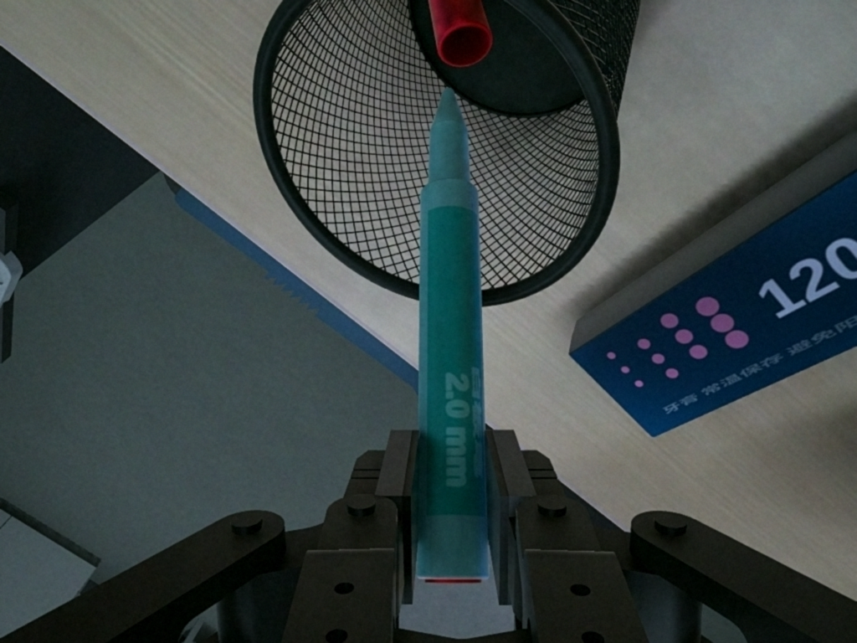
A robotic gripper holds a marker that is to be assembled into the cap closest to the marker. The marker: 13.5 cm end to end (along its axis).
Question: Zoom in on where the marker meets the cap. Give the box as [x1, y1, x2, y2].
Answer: [350, 0, 530, 180]
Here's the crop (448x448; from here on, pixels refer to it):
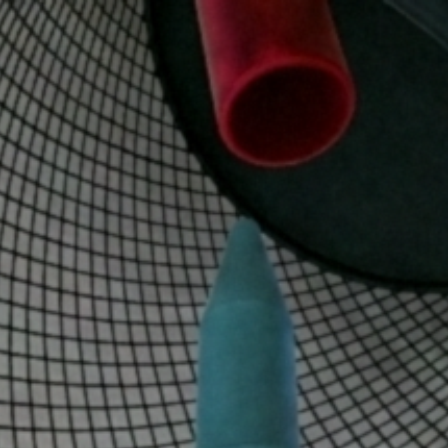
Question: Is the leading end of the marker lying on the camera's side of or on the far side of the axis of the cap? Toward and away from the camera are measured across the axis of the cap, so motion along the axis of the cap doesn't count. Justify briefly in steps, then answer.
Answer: Leading end at (245, 225), cap at (287, 114)
Gap along the axis ≈ 11.6 mm
Pushed straight in, it lands at (228, 153)
Its miss has a component of 20.9 px away from the camera
Scale that way ≈ 6.36 px/mm
Offset = 20.9 / 6.36 = 3.3 mm
Answer: Far side
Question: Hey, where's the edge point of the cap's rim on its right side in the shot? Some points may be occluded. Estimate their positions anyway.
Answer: (345, 97)
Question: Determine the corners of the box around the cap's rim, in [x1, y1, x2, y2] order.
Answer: [230, 66, 344, 160]
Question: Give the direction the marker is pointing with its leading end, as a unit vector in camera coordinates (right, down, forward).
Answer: [0.00, -0.93, 0.36]
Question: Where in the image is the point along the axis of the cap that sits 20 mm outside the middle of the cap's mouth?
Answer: (319, 242)
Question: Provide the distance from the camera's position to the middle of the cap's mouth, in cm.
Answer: 21.1 cm
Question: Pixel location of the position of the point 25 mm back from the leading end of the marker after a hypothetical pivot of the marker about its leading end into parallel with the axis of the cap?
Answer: (283, 393)
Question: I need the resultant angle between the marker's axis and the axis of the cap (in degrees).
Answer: 10°
